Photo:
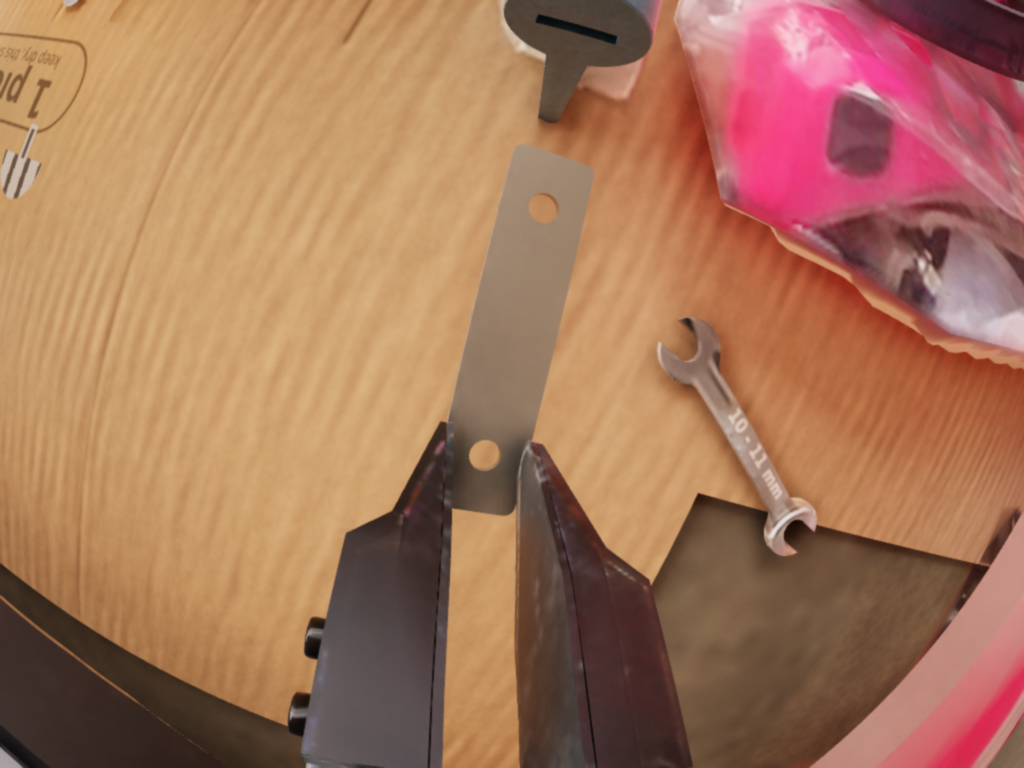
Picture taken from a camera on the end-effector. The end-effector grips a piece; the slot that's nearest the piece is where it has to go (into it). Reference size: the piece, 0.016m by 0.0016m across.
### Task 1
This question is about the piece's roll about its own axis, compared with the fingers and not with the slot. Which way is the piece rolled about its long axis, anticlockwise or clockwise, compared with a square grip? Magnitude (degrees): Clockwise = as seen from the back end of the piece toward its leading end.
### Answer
Clockwise, 4°
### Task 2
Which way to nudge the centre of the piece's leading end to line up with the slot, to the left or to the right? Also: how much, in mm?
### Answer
Left, 2.6 mm
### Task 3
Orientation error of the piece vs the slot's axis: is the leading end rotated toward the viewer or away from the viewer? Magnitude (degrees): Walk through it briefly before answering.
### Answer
Leading end at (555, 155)
50 mm back along its center line: (493, 417)
If it were straight, that would be at (488, 413)
The difference has a component of 3.8 px toward the viewer
At about 1.14 px/mm, that's 3.8 / 1.14 = 3.3 mm
Its back end leans asin(3.3 / 50) = 4° that way, so its leading end points away from the viewer
Answer: Away, 4°
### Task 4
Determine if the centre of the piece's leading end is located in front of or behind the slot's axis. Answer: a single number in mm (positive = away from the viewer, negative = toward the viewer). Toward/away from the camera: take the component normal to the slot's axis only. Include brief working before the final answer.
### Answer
Leading end at (555, 155), slot at (576, 28)
Gap along the axis ≈ 32.9 mm
Pushed straight in, it lands at (592, 19)
Its miss has a component of 12.9 px toward the viewer
Scale that way ≈ 2.48 px/mm
Offset = 12.9 / 2.48 = 5.2 mm
Answer: -5.2
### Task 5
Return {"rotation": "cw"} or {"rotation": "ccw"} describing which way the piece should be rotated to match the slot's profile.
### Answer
{"rotation": "ccw"}
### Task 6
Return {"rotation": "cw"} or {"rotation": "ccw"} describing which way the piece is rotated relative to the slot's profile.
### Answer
{"rotation": "cw"}
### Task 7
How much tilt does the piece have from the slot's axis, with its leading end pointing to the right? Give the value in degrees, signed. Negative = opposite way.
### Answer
-1
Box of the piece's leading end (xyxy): [514, 141, 595, 170]
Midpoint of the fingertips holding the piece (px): (487, 437)
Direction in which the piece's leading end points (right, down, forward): [0.23, -0.97, -0.07]
